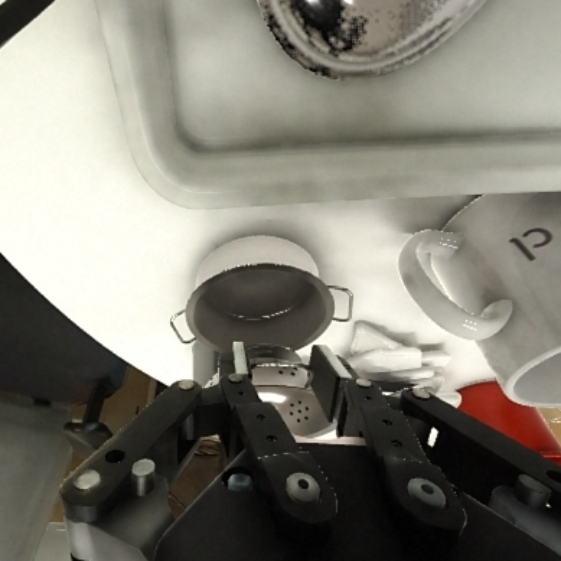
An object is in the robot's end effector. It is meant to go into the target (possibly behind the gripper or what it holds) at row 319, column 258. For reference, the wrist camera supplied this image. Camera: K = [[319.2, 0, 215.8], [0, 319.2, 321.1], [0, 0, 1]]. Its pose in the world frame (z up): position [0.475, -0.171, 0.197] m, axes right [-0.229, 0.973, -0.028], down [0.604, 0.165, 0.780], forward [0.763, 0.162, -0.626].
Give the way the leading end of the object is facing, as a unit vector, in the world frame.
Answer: [-0.03, 0.00, -1.00]
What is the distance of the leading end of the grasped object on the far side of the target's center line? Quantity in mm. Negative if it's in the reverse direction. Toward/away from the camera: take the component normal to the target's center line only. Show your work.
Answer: Leading end at [261, 365], target at [258, 319]
Gap along the axis ≈ 19.2 mm
Pushed straight in, it lands at [260, 343]
Its miss has a component of 23.6 px to the far side
Scale that way ≈ 0.83 px/mm
Offset = 23.6 / 0.83 = 28.4 mm
=> +28.4
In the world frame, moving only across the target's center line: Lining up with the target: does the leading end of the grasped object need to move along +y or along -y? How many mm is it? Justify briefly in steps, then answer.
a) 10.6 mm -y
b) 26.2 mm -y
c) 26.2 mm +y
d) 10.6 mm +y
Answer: Move right ≈ -0.1 mm, along [-0.37, 0.93, 0.00]
Move to the far side ≈ -28.3 mm, along [0.93, 0.37, 0.00]
y: -0.1 × 0.93 + -28.3 × 0.37 = -10.6 mm
=> a
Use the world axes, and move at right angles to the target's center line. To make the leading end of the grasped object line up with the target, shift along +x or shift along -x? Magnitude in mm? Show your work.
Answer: Move right ≈ -0.1 mm, along [-0.37, 0.93, 0.00]
Move to the far side ≈ -28.3 mm, along [0.93, 0.37, 0.00]
x: -0.1 × -0.37 + -28.3 × 0.93 = -26.3 mm
=> -x, 26.3 mm
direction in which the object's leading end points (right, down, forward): [0.04, -0.80, 0.60]
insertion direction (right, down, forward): [0.03, -0.78, 0.63]
